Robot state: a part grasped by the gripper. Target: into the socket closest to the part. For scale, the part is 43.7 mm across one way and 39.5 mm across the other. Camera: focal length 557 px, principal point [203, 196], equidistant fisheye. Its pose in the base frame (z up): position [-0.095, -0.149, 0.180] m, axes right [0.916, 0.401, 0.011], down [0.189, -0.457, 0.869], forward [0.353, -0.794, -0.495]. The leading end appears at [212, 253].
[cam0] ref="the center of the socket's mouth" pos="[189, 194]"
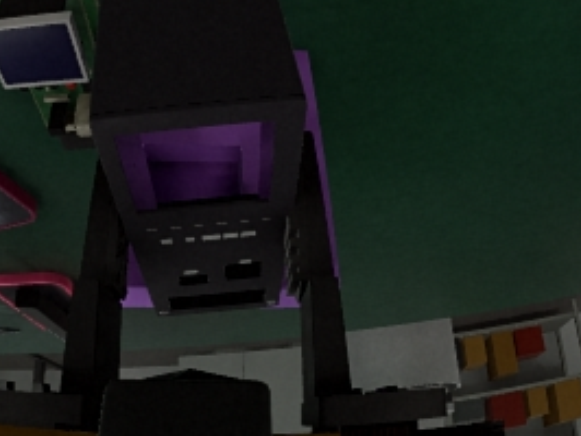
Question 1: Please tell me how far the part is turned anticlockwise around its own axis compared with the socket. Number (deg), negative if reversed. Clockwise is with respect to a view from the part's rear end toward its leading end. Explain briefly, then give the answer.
Across its leading end, its midline runs from [155, 258] to [270, 247]
Matched to the socket, that would run from [155, 255] to [270, 251]
So it's rolled about 4° anticlockwise
Answer: 4

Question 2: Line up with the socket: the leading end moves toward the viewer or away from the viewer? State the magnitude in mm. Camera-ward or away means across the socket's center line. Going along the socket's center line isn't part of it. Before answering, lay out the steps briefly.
Leading end at [212, 253], socket at [189, 194]
Gap along the axis ≈ 4.8 mm
Pushed straight in, it lands at [211, 259]
Its miss has a component of 63.2 px toward the viewer
Scale that way ≈ 2.49 px/mm
Offset = 63.2 / 2.49 = 25.4 mm
Answer: 25.4 mm away

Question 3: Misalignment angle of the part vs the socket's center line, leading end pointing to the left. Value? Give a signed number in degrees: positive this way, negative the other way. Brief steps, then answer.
Leading end at [212, 253]
50 mm back along its center line: [203, 166]
If it were straight, that would be at [222, 176]
The difference has a component of 19.2 px to the left
At about 3.8 px/mm, that's 19.2 / 3.8 = 5.1 mm
Its rear end leans asin(5.1 / 50) = 6° that way, so its leading end points to the right
Answer: -6

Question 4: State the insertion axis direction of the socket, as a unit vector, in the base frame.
[0.37, -0.93, 0.00]

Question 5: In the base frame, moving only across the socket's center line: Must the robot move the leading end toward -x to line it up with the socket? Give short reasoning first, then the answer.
Move to the right ≈ -9.9 mm, along [0.93, 0.37, 0.07]
Move away from the viewer ≈ 25.4 mm, along [0.07, 0.03, -1.00]
x: -9.9 × 0.93 + 25.4 × 0.07 = -7.4 mm
Answer: yes

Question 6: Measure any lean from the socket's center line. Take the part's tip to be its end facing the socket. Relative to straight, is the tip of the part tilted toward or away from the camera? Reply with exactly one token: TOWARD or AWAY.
TOWARD

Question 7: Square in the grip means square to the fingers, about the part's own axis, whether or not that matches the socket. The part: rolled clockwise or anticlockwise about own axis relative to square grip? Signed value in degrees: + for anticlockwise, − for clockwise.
5

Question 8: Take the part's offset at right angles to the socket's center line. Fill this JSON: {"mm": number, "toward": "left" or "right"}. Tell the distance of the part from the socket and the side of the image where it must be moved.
{"mm": 9.9, "toward": "left"}

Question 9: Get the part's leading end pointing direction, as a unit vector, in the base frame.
[0.45, -0.89, 0.06]

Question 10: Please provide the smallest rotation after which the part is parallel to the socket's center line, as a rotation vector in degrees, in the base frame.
[3, 1, -6]
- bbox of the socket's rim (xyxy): [131, 143, 245, 249]
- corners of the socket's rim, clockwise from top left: [137, 143], [240, 145], [245, 249], [131, 248]
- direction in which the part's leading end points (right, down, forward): [0.06, 0.55, 0.83]
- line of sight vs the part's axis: 27 deg
